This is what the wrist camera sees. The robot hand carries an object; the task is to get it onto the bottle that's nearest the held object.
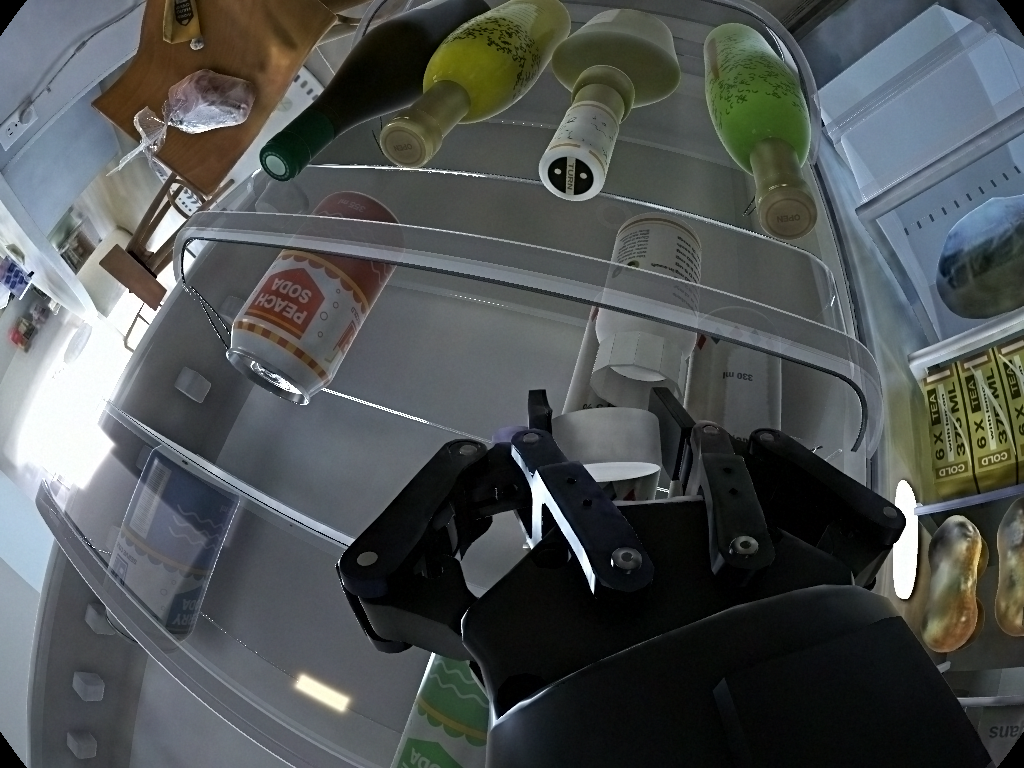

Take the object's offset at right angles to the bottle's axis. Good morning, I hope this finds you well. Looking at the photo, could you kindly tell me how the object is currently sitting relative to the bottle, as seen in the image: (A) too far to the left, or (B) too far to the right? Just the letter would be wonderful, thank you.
A

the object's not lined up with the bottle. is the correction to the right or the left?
to the right

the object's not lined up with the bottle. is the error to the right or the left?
to the left

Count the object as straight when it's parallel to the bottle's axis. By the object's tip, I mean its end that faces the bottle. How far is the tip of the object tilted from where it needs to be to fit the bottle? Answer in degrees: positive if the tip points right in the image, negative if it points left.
-17°

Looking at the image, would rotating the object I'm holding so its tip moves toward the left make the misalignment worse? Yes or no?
Yes

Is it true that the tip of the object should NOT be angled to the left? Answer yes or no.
yes

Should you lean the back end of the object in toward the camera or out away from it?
toward

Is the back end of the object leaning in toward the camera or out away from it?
away

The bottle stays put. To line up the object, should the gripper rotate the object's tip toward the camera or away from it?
Rotate the tip 6° away from the camera.
